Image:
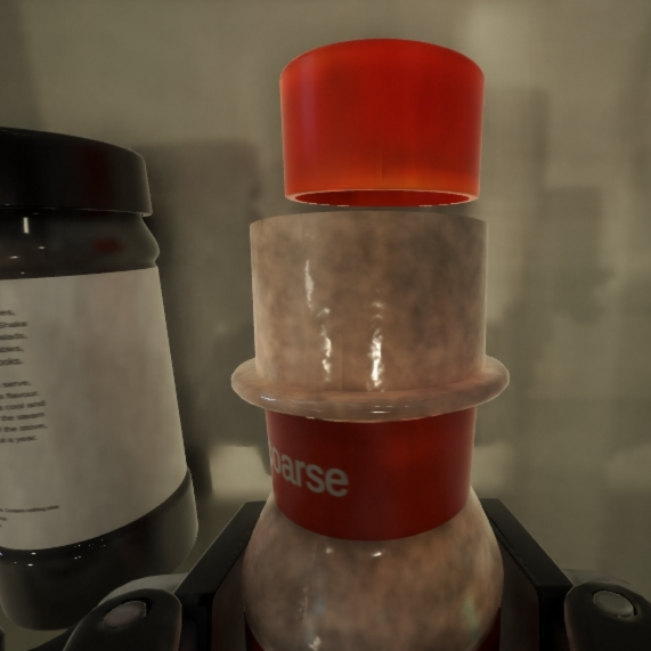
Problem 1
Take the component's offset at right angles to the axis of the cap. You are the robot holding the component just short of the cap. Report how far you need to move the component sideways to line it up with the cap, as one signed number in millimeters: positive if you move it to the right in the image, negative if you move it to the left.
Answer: +2.3 mm

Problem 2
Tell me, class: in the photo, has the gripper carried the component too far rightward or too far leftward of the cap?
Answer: It has carried it too far leftward.

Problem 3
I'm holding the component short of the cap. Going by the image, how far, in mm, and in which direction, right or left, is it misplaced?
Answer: 2.3 mm, left

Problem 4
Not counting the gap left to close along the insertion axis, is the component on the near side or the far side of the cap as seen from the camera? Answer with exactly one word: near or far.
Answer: near

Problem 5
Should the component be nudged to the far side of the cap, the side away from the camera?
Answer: Yes

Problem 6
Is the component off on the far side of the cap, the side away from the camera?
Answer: No

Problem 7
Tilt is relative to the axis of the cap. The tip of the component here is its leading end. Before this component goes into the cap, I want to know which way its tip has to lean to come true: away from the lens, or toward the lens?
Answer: Toward the lens

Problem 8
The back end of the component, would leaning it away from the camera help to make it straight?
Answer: Yes
